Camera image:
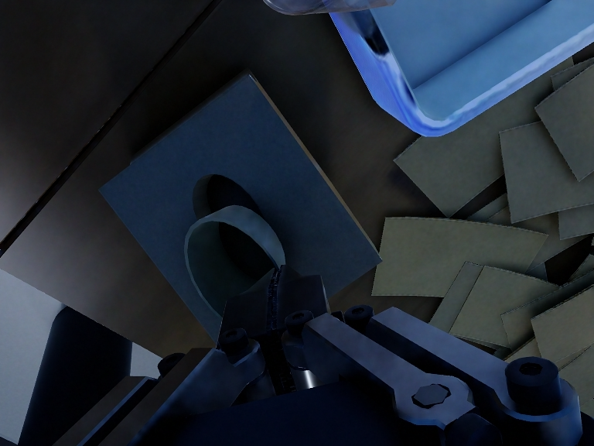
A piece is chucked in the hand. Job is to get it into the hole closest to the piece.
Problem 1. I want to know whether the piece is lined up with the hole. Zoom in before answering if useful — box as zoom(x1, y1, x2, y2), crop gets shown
zoom(130, 140, 350, 360)
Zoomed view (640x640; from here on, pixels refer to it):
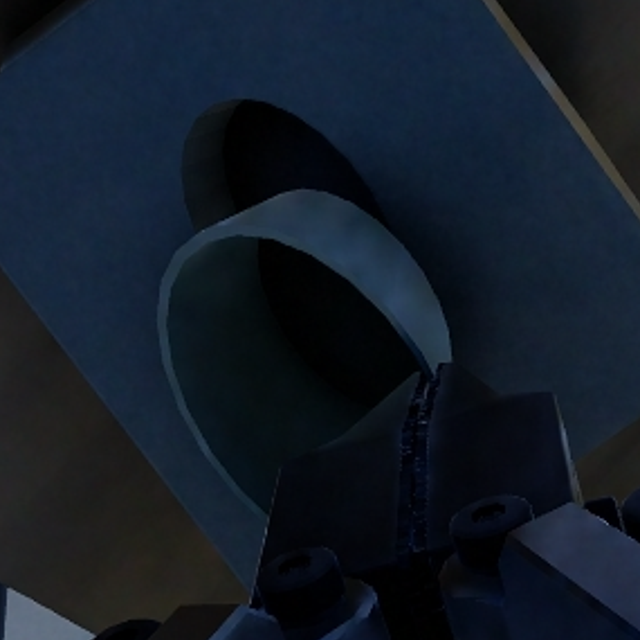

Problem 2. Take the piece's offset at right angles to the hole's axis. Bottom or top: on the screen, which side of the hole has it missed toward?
bottom

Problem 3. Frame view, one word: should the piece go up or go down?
up

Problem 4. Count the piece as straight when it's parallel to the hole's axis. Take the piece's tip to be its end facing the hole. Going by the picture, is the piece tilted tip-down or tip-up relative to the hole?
tip-up

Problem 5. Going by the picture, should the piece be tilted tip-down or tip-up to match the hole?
tip-down

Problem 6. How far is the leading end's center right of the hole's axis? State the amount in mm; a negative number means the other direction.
9.9

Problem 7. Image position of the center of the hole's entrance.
[291, 230]

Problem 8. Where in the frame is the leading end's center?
[353, 303]

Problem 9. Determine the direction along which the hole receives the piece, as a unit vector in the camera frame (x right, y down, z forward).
[0.04, -0.14, 0.99]

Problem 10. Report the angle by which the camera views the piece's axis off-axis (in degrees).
15°

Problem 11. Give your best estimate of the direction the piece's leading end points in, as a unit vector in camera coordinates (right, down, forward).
[0.02, -0.20, 0.98]

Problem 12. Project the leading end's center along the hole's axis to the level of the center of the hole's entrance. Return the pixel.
[361, 291]
